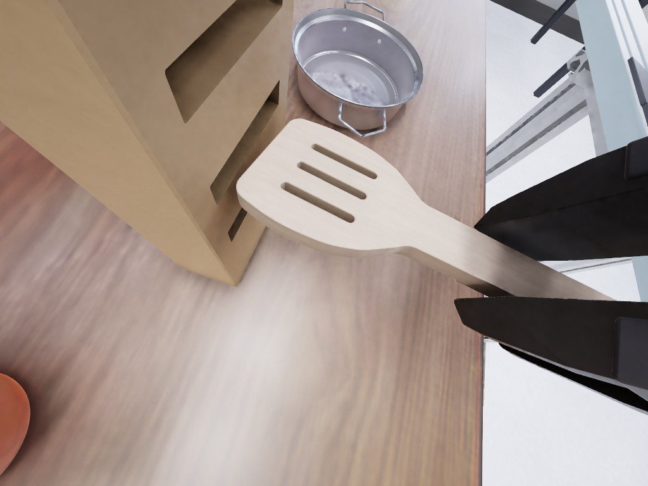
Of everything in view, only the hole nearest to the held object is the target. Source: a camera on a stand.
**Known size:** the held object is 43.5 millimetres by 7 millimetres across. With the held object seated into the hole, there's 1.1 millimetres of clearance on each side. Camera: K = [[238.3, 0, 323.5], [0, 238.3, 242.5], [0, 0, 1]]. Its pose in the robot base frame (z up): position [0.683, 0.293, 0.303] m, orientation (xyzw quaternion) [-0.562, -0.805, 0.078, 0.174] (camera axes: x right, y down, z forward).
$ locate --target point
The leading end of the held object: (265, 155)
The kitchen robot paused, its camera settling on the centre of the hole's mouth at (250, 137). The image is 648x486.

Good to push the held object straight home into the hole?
No. Swing the held object's tail end 4 deg up in the image and 6 deg farther from the camera, pivoting on its leading end. Turn it 3 deg counterclockwise, as seen from its tail end. Shift the held object 3.4 mm up in the image and 6.0 mm closer to the camera. Then guide it straight in.

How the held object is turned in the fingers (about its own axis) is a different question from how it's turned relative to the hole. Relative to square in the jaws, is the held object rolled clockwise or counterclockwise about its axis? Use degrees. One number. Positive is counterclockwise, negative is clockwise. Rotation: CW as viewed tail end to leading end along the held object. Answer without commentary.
-10

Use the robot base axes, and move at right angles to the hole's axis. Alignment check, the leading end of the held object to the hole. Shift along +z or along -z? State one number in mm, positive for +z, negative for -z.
6.8

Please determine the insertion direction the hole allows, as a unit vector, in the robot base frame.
[0.00, -1.00, 0.00]

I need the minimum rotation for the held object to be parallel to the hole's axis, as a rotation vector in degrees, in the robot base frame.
[-2, 0, 7]

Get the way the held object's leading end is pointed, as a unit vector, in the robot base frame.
[-0.13, -0.99, -0.04]

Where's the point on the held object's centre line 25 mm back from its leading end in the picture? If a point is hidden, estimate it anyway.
(332, 189)

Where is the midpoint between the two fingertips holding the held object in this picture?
(486, 276)

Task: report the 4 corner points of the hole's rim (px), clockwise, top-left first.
(279, 79), (278, 104), (217, 205), (209, 187)

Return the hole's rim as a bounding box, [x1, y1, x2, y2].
[209, 79, 279, 205]

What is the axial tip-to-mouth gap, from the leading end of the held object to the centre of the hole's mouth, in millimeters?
4.0

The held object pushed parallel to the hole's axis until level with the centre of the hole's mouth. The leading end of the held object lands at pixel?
(253, 151)

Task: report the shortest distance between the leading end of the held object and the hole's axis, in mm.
6.9
